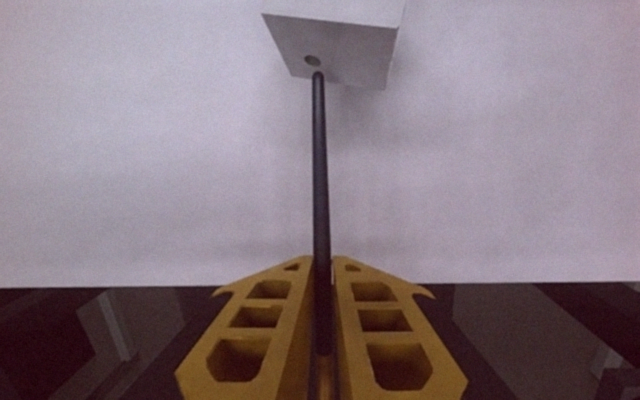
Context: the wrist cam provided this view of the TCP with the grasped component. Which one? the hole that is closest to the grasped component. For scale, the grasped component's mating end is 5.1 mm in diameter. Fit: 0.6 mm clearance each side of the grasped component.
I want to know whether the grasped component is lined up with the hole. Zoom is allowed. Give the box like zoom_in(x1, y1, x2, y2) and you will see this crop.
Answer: zoom_in(250, 40, 360, 150)
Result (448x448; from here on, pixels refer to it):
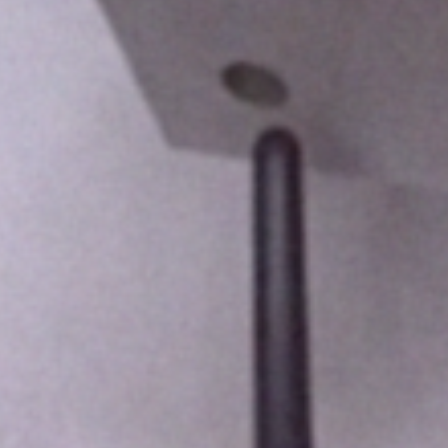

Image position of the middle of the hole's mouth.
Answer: [254, 85]

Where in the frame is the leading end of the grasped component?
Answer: [276, 129]

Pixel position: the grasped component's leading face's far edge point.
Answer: [272, 139]

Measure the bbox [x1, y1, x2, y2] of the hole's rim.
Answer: [220, 62, 288, 108]

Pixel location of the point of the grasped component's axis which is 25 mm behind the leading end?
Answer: [283, 416]

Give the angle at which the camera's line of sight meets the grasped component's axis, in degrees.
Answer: 67.9 degrees

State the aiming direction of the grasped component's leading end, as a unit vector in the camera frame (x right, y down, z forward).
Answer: [-0.03, -0.99, -0.11]

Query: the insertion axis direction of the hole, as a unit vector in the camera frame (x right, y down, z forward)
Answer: [0.24, -0.97, 0.02]

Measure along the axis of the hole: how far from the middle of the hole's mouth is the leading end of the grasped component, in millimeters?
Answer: 3.2 mm

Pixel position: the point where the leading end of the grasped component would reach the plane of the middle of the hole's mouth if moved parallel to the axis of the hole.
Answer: [284, 94]

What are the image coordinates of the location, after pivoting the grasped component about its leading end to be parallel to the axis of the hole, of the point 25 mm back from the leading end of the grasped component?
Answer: [207, 401]

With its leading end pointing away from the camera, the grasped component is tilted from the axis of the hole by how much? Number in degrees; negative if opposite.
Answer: -5.2

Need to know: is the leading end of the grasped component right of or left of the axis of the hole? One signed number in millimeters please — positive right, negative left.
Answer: 2.7

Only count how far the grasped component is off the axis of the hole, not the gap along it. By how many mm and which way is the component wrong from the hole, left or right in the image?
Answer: 2.7 mm right

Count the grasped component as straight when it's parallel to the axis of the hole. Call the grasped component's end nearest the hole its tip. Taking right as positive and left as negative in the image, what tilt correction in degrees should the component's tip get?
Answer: 16.4°

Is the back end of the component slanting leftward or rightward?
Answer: It slants rightward.
